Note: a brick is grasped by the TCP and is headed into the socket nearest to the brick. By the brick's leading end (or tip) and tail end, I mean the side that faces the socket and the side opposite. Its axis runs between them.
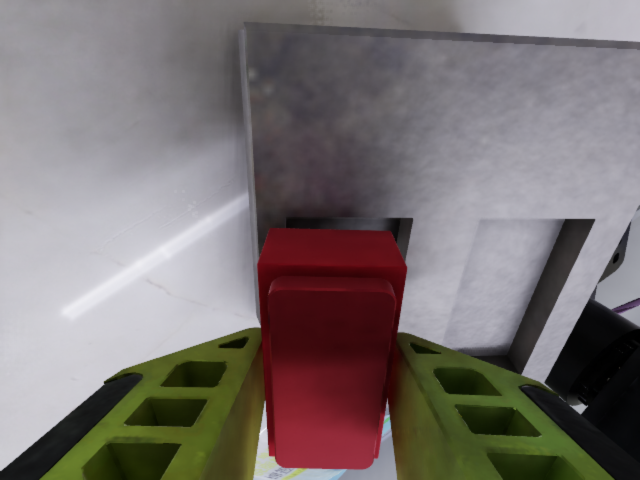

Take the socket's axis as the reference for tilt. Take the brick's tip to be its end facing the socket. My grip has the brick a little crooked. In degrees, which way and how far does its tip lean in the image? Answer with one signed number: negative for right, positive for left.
-4°

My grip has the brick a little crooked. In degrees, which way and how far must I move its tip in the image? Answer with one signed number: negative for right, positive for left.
4°

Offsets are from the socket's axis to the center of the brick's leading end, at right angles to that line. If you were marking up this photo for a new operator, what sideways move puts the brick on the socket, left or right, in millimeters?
Right, 5.5 mm

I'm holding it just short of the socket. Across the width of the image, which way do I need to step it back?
To the right.

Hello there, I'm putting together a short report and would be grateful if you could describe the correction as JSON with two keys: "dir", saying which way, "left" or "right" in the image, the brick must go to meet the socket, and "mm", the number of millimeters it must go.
{"dir": "right", "mm": 5.5}

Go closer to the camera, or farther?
Farther.

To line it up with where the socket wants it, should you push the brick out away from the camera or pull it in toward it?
Push out

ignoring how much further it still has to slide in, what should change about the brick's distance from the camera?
make it farther

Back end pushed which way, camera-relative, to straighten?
Away from the camera.

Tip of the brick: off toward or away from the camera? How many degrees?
Away, 5°

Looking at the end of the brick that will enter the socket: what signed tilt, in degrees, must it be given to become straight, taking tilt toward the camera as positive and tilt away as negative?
5°
